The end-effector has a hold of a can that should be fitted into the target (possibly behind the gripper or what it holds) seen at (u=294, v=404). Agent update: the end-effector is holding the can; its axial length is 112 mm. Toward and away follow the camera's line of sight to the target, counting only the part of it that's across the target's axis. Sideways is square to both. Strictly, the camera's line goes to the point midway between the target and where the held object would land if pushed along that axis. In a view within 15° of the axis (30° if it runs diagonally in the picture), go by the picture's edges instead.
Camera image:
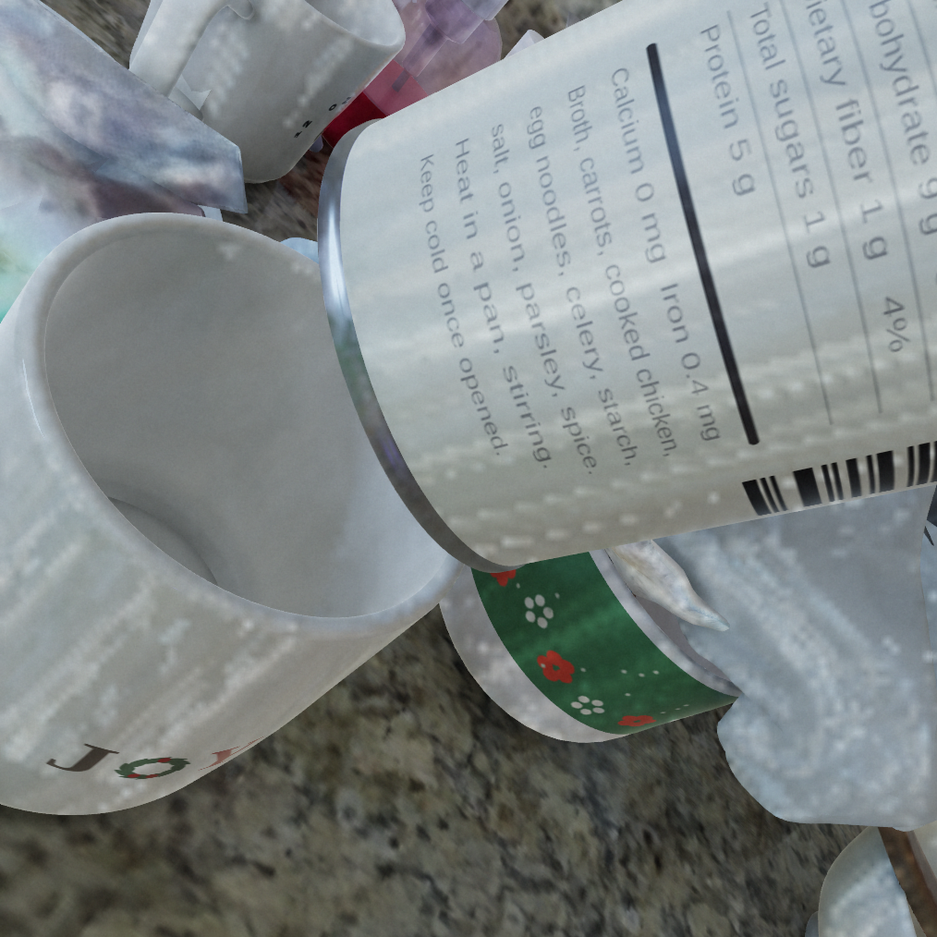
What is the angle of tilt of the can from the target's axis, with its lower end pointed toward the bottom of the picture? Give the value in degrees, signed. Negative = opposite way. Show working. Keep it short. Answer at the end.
Lower end at (456, 352)
50 mm back along its center line: (765, 250)
If it were straight, that would be at (700, 126)
The difference has a component of 139.4 px toward the bottom of the picture
At about 7.26 px/mm, that's 139.4 / 7.26 = 19.2 mm
Its top leans asin(19.2 / 50) = 23° that way, so its lower end points toward the top of the picture
So: -23
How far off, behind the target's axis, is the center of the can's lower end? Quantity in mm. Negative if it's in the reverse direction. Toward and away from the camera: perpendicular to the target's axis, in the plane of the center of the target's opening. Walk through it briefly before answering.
Lower end at (456, 352), target at (294, 404)
Gap along the axis ≈ 28.2 mm
Pushed straight in, it lands at (360, 440)
Its miss has a component of 20.9 px away from the viewer
Scale that way ≈ 3.49 px/mm
Offset = 20.9 / 3.49 = 6.0 mm
So: 6.0
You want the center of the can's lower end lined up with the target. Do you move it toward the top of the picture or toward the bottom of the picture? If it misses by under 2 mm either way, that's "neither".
Up
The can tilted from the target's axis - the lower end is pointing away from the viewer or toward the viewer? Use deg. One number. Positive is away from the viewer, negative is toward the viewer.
-4
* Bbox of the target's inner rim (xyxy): [45, 225, 467, 615]
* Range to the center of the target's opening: 14.1 cm
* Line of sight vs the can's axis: 67°
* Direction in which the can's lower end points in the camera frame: [-0.89, 0.22, 0.40]
